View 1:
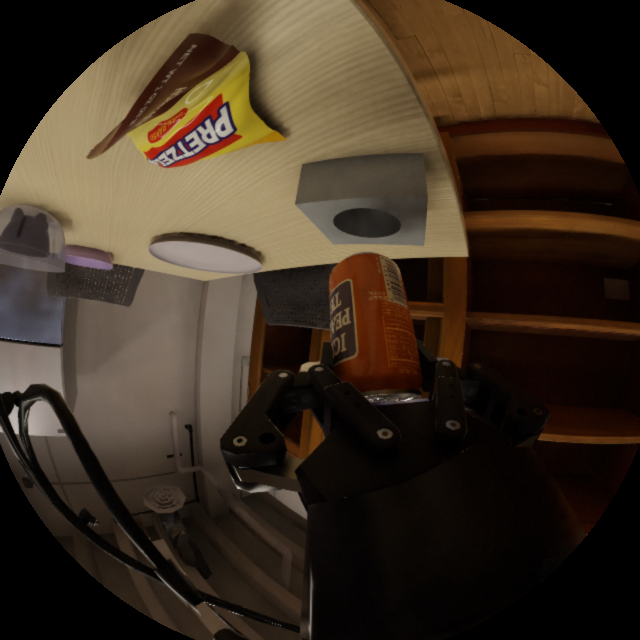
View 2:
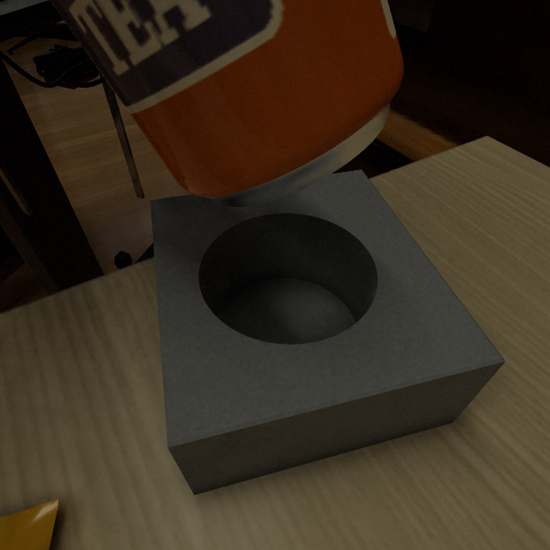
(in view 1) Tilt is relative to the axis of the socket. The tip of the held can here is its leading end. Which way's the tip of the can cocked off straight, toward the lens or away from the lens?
Away
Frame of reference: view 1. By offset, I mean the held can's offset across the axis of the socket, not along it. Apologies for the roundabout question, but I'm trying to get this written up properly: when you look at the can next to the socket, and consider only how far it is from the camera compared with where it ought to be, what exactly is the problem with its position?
It's too far from the camera
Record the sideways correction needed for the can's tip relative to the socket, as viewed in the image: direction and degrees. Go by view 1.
Right, 10°
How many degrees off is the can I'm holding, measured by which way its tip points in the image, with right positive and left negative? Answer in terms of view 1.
-10°
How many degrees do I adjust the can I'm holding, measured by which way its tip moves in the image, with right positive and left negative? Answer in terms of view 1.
10°
